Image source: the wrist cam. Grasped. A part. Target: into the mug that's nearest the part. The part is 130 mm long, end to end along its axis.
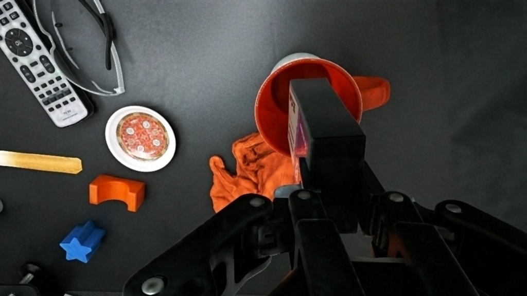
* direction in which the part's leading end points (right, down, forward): [0.01, -0.40, 0.92]
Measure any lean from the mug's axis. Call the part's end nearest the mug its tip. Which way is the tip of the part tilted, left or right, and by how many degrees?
Left, 2 degrees
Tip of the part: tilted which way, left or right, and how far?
2° to the left
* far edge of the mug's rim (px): (319, 156)
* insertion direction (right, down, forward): [0.05, -0.39, 0.92]
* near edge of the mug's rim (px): (294, 64)
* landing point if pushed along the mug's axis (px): (306, 109)
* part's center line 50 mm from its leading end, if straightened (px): (311, 129)
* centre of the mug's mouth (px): (308, 113)
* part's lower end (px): (306, 109)
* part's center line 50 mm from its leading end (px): (314, 130)
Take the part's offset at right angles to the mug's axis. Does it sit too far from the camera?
No.
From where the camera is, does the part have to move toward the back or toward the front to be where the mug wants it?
back
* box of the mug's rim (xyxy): [259, 62, 358, 157]
